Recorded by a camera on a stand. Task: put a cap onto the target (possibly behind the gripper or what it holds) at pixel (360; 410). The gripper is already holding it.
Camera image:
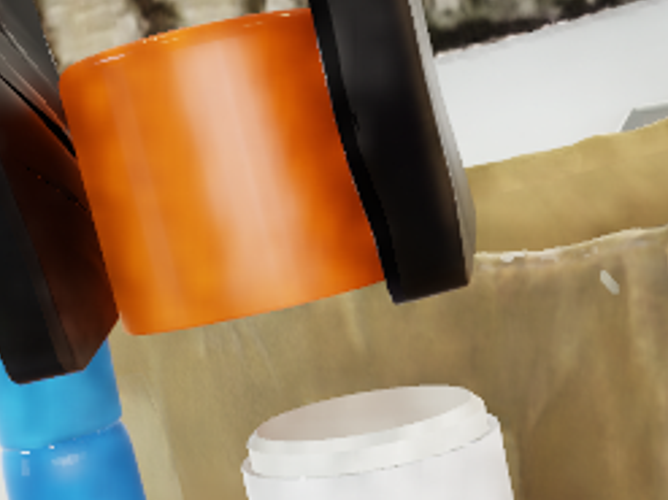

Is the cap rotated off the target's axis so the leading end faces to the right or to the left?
Right
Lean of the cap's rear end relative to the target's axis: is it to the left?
Yes
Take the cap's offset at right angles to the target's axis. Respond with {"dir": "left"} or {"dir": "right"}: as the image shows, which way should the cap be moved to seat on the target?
{"dir": "right"}
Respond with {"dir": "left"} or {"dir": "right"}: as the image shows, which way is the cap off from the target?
{"dir": "left"}
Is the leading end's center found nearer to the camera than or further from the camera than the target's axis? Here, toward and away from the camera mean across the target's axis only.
Further
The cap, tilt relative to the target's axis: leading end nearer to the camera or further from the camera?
Nearer
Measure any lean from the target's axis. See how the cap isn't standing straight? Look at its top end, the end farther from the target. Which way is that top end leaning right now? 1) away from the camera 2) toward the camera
1
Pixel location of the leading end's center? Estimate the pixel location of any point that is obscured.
[265, 301]
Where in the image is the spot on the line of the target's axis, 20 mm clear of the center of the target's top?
[319, 203]
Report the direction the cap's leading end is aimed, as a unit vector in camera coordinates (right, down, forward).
[0.22, 0.97, 0.13]
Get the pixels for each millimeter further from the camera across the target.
2.0
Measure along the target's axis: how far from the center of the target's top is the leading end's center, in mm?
11.7 mm
